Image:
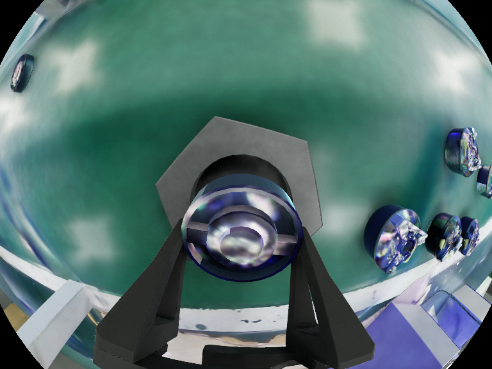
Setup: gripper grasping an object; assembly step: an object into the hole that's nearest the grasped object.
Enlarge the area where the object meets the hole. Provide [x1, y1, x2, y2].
[160, 110, 360, 310]
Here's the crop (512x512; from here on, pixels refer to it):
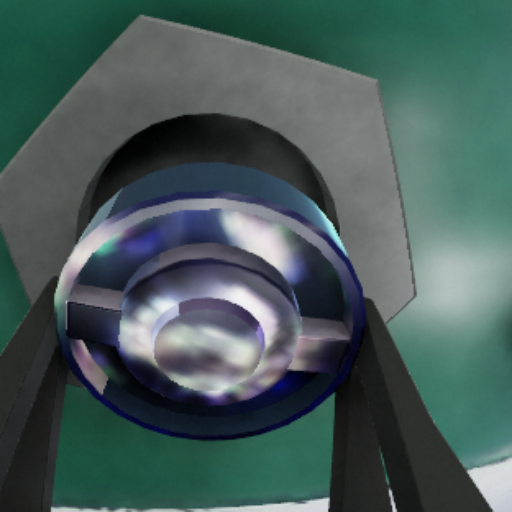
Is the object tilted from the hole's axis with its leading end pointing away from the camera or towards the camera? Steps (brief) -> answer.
Leading end at [210, 292]
20 mm back along its center line: [208, 345]
If it were straight, that would be at [210, 332]
The difference has a component of 13.5 px away from the camera
At about 4.3 px/mm, that's 13.5 / 4.3 = 3.1 mm
Its tail end leans asin(3.1 / 20) = 9° that way, so its leading end points towards the camera
Final answer: towards
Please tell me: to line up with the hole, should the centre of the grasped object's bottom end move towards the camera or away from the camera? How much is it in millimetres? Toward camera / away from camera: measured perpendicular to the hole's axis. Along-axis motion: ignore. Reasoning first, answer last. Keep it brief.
Leading end at [210, 292], hole at [207, 249]
Gap along the axis ≈ 10.3 mm
Pushed straight in, it lands at [210, 276]
Its miss has a component of 26.3 px away from the camera
Scale that way ≈ 3.68 px/mm
Offset = 26.3 / 3.68 = 7.1 mm
Final answer: towards, 7.1 mm
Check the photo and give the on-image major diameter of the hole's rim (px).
264 px
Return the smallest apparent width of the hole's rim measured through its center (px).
249 px
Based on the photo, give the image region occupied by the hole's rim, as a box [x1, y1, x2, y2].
[75, 114, 339, 363]
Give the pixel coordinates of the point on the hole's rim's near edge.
[210, 112]
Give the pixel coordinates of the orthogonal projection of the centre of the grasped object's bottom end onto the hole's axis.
[207, 263]
